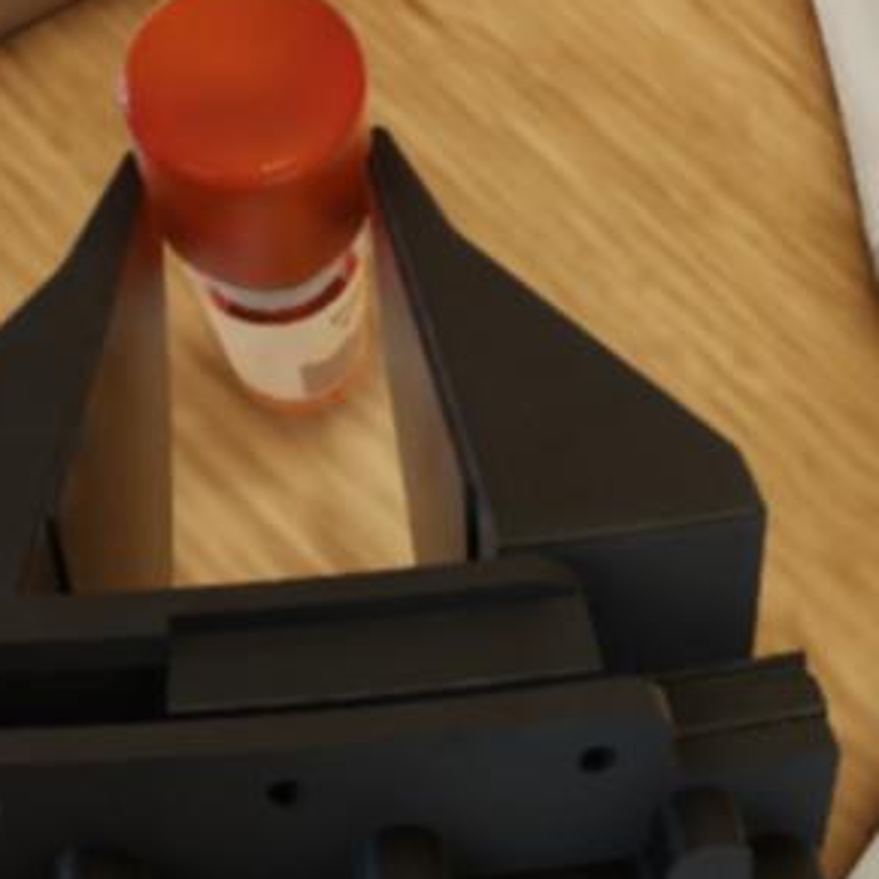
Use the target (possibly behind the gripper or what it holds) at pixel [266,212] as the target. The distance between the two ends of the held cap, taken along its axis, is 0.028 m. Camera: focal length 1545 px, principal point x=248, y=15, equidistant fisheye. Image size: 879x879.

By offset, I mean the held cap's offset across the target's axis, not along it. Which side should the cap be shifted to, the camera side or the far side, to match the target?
The far side, 2.1 mm.
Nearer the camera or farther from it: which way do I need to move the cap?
Farther from it.
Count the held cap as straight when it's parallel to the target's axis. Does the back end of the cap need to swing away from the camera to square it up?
No
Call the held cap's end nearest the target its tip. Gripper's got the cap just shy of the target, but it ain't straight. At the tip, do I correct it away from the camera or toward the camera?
Away
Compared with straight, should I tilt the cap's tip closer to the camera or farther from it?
Farther from the camera.
